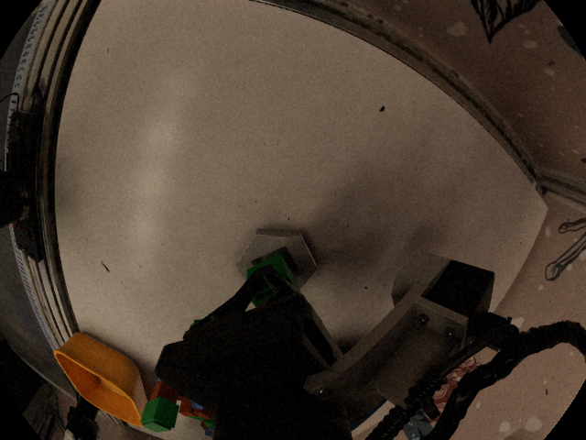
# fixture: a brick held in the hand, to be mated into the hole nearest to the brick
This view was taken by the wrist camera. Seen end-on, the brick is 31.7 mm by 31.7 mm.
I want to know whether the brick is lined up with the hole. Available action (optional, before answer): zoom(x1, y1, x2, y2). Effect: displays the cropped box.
zoom(230, 230, 330, 330)
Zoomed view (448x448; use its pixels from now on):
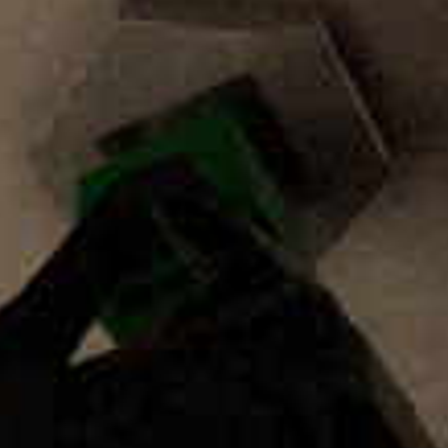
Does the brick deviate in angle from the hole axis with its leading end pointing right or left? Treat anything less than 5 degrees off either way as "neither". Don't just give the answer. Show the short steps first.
Leading end at [189, 203]
10 mm back along its center line: [196, 231]
If it were straight, that would be at [189, 234]
The difference has a component of 6.6 px right
At about 5.51 px/mm, that's 6.6 / 5.51 = 1.2 mm
Its tail end leans asin(1.2 / 10) = 7° that way, so its leading end points left
=> left
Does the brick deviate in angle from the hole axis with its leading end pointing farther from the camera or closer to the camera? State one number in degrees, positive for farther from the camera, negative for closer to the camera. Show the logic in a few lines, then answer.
If it were straight, the brick would be seen about 34° from end-on
It's seen about 32° from end-on
Its tail end leans 34 - 32 = 2° closer to the camera, so its leading end points farther from the camera
=> 2
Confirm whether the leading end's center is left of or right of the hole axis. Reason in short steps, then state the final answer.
Leading end at [189, 203], hole at [209, 171]
Gap along the axis ≈ 7.4 mm
Pushed straight in, it lands at [189, 182]
Its miss has a component of 19.9 px left
Scale that way ≈ 5.11 px/mm
Offset = 19.9 / 5.11 = 3.9 mm
=> left
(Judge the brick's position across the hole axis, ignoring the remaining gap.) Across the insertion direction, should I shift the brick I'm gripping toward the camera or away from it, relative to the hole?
I should shift it toward the camera.
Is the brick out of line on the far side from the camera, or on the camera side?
On the far side from the camera, 2.5 mm.
